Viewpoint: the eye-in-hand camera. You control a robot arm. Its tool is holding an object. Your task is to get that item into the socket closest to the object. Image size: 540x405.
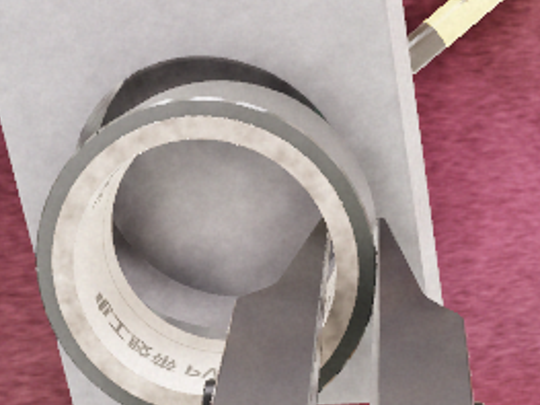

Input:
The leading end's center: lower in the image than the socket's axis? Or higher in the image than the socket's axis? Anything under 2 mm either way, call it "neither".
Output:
Lower

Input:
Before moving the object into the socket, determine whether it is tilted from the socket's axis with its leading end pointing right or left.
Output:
Left

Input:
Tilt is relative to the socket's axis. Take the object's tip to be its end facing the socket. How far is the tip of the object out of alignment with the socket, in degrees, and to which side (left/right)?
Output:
5 degrees, left

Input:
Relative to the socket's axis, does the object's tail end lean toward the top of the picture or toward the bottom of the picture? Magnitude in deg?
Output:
Up, 8°

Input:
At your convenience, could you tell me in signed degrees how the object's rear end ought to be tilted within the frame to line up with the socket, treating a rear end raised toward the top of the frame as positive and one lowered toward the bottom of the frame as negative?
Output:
-8°

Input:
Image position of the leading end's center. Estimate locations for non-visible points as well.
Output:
(224, 230)

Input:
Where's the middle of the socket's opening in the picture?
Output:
(210, 198)

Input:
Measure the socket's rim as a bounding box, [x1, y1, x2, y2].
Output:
[72, 56, 355, 327]

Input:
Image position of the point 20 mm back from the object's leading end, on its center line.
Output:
(205, 265)

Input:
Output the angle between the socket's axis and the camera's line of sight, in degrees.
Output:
28°

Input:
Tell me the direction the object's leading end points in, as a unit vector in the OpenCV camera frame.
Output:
[0.07, -0.13, 0.99]

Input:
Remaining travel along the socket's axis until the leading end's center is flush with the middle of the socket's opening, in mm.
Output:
8 mm

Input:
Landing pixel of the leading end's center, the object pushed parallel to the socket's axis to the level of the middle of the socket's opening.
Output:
(235, 212)

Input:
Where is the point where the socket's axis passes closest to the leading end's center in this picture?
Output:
(199, 215)

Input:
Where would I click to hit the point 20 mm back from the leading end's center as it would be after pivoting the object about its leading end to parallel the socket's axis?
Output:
(195, 281)
